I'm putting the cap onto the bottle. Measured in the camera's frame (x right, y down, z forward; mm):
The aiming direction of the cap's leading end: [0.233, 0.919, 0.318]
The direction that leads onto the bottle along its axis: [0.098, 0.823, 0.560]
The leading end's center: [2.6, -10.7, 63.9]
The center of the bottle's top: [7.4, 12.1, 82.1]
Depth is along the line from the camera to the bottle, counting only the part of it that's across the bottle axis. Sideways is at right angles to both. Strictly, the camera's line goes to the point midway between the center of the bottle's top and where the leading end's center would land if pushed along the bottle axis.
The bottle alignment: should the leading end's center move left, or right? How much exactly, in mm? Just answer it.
1.9 mm right
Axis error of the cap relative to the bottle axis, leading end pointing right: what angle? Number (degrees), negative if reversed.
8
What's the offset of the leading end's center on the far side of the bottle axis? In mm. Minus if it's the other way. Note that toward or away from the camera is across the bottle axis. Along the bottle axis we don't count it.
-2.3
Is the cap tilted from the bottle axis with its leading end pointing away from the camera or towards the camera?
Towards
